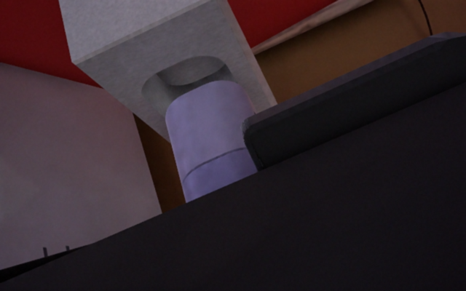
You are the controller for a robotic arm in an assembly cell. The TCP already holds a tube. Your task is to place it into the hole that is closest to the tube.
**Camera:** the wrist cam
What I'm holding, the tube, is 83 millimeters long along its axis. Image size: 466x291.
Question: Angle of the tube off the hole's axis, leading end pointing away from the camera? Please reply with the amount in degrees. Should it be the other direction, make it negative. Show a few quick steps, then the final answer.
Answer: If it were straight, the tube would be seen about 63° from end-on
It's seen about 53° from end-on
Its back end leans 63 - 53 = 10° toward the camera, so its leading end points away from the camera
Answer: 10

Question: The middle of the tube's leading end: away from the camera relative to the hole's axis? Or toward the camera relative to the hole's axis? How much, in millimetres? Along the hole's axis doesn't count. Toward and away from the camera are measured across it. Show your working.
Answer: Leading end at [220, 127], hole at [198, 98]
Gap along the axis ≈ 10.5 mm
Pushed straight in, it lands at [208, 94]
Its miss has a component of 1.0 px toward the camera
Scale that way ≈ 1.9 px/mm
Offset = 1.0 / 1.9 = 0.5 mm
Answer: 0.5 mm toward

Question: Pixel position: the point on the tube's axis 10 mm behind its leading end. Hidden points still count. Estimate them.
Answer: [230, 157]

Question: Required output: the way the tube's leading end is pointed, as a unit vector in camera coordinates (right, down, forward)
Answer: [-0.27, -0.78, 0.56]

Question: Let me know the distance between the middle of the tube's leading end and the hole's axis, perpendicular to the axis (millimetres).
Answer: 3.0
